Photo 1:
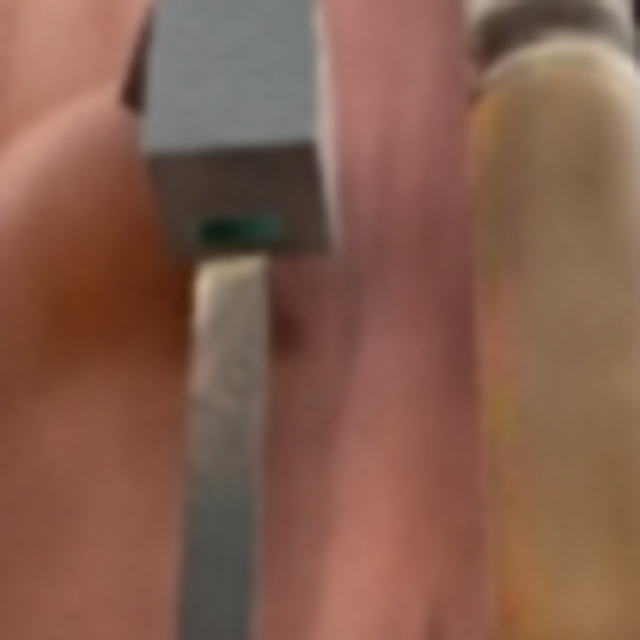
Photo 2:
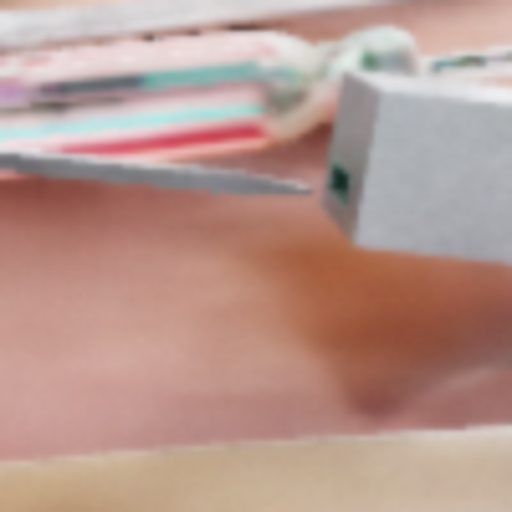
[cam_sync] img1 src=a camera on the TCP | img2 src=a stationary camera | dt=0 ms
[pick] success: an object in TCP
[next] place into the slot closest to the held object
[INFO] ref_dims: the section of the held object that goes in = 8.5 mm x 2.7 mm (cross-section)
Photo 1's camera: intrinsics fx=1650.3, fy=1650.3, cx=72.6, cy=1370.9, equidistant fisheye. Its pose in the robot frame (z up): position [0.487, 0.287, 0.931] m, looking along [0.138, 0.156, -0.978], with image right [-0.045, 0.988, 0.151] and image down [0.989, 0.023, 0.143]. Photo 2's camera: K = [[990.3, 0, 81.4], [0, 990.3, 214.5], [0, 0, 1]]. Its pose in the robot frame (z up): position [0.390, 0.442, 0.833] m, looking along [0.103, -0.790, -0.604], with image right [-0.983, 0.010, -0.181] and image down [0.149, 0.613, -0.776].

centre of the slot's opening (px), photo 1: (236, 230)
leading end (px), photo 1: (233, 259)
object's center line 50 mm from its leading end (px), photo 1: (220, 563)
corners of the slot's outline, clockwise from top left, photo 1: (194, 222), (273, 216), (277, 238), (199, 244)
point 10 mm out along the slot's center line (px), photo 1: (234, 281)
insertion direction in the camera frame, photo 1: [0.08, -0.99, 0.14]
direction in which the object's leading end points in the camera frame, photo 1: [0.07, -0.99, 0.12]
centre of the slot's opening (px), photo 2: (339, 182)
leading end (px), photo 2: (307, 188)
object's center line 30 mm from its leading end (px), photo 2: (94, 168)
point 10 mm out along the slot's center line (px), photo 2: (268, 175)
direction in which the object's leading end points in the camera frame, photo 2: [1.00, 0.10, 0.00]
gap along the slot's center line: 4.3 mm
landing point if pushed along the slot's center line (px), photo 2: (337, 192)
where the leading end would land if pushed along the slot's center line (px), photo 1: (234, 238)
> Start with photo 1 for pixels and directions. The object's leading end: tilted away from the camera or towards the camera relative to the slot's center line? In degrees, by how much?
towards, 1°
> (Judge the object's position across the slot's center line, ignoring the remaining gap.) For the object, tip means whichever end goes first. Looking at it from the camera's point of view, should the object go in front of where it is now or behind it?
front
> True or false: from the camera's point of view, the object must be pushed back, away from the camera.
False
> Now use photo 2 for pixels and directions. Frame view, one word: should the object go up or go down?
up
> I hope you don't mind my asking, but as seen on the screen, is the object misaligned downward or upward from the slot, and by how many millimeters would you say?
Downward, 1.3 mm
